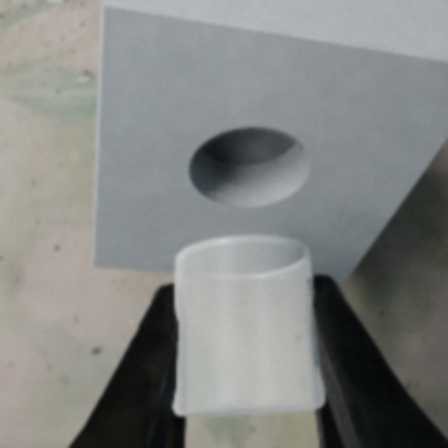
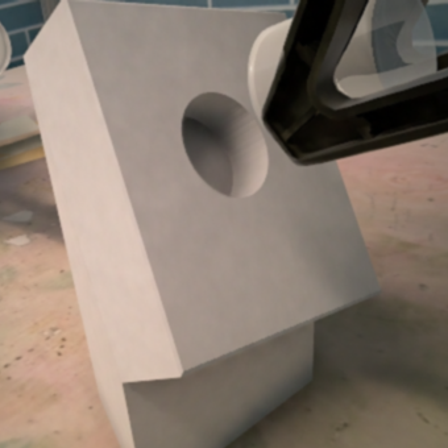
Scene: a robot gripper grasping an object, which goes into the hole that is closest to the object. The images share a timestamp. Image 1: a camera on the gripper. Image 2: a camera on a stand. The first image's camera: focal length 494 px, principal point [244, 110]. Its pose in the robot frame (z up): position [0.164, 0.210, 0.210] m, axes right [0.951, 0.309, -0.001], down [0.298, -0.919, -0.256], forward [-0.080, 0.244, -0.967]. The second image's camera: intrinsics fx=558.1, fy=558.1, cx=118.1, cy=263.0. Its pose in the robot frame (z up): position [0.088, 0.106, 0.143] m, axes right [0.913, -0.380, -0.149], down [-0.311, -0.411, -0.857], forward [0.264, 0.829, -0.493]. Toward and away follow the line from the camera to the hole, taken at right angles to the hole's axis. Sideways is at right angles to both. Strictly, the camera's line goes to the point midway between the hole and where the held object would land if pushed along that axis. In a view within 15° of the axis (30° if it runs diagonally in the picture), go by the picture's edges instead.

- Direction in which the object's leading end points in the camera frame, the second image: [-0.60, 0.01, 0.80]
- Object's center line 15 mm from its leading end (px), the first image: [246, 342]
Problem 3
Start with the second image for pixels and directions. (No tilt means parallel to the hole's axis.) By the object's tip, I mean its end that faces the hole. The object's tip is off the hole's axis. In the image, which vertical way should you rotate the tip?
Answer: Down
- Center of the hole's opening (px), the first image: [250, 170]
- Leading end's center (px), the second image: [286, 87]
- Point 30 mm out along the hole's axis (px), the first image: [259, 293]
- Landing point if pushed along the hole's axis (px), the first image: [237, 160]
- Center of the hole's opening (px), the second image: [226, 144]
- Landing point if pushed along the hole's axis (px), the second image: [213, 134]
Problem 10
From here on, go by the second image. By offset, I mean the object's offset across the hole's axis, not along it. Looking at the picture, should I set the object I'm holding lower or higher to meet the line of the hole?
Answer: lower
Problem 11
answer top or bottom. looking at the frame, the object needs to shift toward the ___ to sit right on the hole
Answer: bottom
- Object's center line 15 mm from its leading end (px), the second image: [351, 66]
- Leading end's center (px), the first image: [242, 257]
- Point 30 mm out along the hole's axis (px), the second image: [322, 86]
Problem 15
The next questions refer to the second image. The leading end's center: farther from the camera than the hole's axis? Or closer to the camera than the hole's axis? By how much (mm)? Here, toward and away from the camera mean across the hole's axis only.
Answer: 2.6 mm closer
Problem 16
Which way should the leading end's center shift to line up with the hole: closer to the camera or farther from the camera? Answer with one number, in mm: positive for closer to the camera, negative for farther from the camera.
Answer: -2.6
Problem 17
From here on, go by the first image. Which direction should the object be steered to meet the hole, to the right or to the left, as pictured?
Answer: It should be steered to the right.
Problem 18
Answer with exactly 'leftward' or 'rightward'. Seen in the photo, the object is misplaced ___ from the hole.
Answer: leftward
